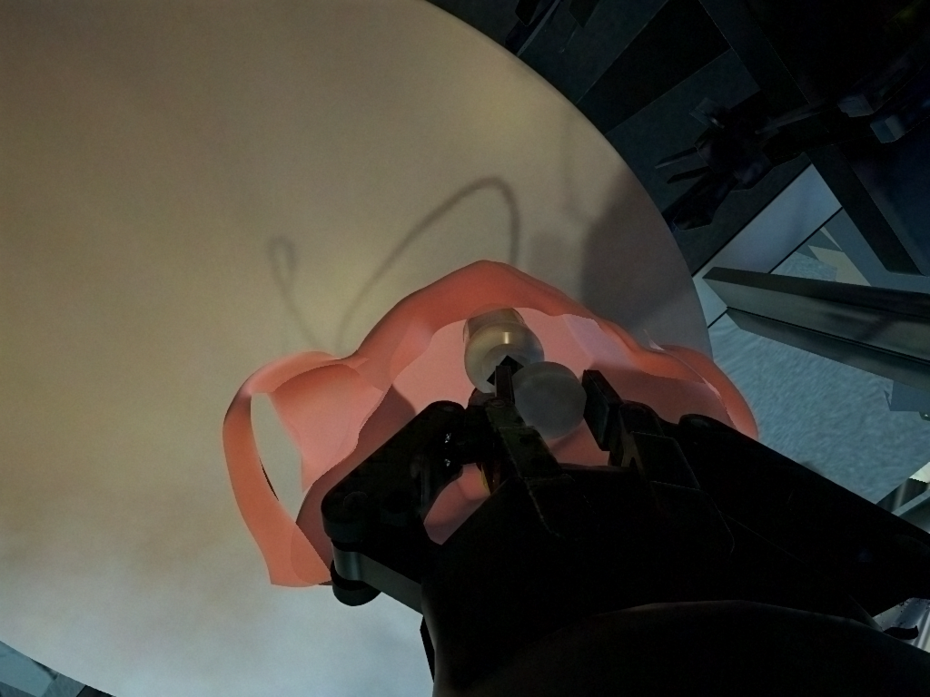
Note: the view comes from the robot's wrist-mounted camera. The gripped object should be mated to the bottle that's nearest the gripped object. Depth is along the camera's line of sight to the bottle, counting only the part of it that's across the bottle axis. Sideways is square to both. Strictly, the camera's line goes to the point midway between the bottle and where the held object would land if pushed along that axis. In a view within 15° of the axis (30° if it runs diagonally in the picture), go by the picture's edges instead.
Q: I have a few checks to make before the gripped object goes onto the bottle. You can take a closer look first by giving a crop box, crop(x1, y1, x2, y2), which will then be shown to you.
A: crop(450, 280, 630, 460)
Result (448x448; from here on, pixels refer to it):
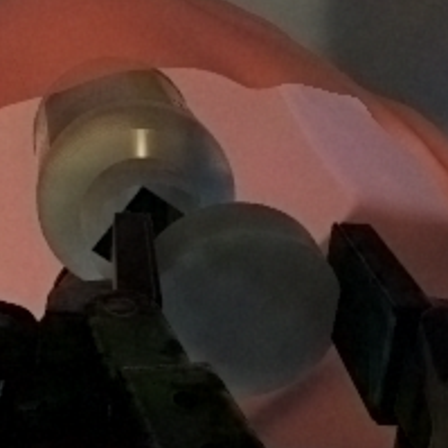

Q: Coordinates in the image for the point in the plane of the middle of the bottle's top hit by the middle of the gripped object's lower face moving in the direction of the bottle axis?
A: (194, 219)

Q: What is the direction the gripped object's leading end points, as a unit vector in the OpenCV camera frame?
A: [0.00, -0.43, 0.90]

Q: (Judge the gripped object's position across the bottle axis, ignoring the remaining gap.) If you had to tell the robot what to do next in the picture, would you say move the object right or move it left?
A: I'd say move it left.

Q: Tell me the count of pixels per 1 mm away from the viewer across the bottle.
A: 3.7

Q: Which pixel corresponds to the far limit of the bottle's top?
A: (172, 291)

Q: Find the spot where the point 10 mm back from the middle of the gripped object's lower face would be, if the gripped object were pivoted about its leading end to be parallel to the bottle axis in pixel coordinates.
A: (241, 309)

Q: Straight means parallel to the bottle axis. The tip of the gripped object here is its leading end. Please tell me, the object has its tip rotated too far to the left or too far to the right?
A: Too far to the right.

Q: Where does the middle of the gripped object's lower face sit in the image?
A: (228, 285)

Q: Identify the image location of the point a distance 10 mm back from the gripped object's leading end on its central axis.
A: (239, 314)

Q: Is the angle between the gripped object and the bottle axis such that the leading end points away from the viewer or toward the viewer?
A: Toward

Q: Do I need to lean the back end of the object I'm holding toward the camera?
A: Yes.

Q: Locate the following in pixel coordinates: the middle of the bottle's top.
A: (150, 240)

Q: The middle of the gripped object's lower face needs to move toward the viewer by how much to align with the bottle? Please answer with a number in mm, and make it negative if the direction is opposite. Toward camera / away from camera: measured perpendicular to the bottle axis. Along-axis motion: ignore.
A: -0.6

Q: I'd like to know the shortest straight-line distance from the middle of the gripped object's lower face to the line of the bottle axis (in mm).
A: 12.2
